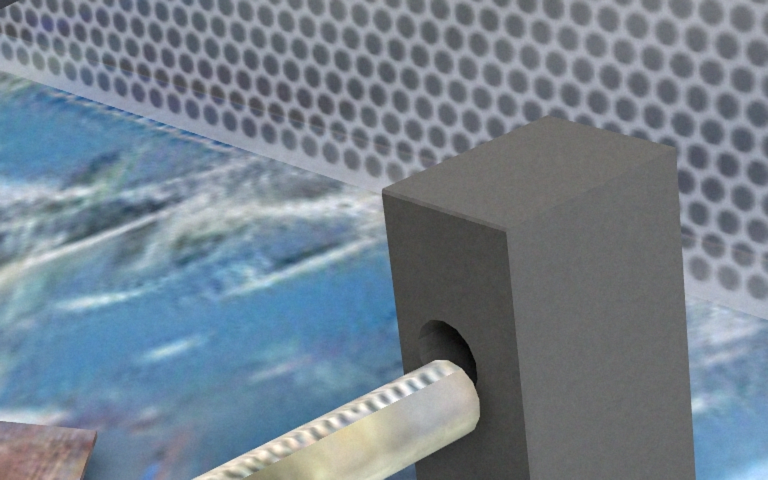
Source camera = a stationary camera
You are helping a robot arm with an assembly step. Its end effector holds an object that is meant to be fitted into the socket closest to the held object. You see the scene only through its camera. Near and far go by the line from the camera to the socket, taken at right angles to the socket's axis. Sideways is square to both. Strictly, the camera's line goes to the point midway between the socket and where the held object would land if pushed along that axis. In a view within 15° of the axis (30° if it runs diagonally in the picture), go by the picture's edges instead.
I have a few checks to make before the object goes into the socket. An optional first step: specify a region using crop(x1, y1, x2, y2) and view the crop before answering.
crop(250, 180, 550, 480)
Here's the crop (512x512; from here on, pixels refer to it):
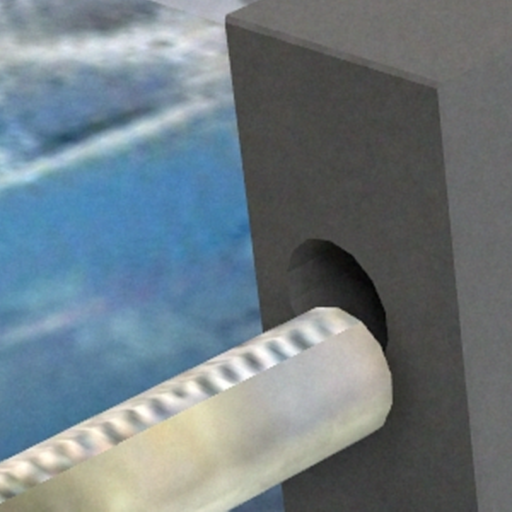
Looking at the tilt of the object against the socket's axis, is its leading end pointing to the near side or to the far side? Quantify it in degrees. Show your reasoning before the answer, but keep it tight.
Leading end at (342, 371)
30 mm back along its center line: (189, 449)
If it were straight, that would be at (172, 463)
The difference has a component of 19.1 px to the near side
At about 4.24 px/mm, that's 19.1 / 4.24 = 4.5 mm
Its rear end leans asin(4.5 / 30) = 9° that way, so its leading end points to the far side
Final answer: 9° to the far side
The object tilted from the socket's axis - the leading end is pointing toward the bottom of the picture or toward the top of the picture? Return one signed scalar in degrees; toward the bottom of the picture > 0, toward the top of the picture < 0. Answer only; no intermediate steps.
1
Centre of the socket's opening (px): (336, 306)
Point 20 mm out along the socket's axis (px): (225, 365)
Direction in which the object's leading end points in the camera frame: [0.66, -0.27, 0.70]
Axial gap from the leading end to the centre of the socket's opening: 2.3 mm
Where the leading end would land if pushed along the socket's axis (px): (354, 364)
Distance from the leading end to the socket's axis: 8.3 mm
